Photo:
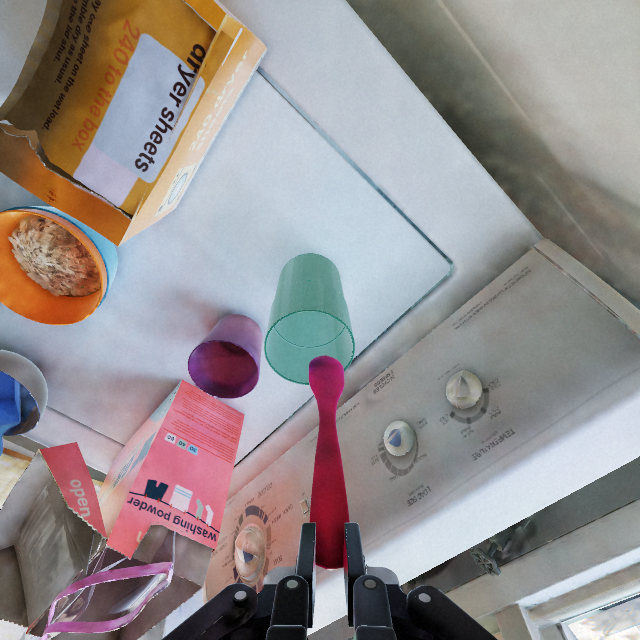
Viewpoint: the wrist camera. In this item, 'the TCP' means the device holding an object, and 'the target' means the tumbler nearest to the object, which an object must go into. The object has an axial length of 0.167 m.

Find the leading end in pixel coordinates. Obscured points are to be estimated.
(326, 356)

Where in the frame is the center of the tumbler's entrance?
(309, 349)

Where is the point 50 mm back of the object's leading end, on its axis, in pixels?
(327, 396)

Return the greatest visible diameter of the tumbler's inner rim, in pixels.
87 px

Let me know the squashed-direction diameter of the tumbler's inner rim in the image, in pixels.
71 px

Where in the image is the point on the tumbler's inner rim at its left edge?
(266, 350)

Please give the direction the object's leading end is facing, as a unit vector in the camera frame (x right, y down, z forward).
[0.00, -0.48, 0.88]

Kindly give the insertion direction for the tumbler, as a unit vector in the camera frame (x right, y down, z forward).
[-0.02, -0.51, 0.86]

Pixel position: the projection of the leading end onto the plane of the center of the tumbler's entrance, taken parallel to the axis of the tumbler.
(325, 349)

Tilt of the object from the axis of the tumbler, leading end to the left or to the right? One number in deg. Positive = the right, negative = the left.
1

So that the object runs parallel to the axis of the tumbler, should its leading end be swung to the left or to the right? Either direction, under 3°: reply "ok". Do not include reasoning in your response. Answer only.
ok

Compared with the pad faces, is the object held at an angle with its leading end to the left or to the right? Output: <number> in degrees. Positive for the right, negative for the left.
-2

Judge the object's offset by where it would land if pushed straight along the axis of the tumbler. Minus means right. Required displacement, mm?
14 mm

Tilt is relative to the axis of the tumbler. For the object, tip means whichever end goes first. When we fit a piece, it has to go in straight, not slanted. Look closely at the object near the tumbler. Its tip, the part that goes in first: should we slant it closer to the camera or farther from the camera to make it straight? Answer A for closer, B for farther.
A

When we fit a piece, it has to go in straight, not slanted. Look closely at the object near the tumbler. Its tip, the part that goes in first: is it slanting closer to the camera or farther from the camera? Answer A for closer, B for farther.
B
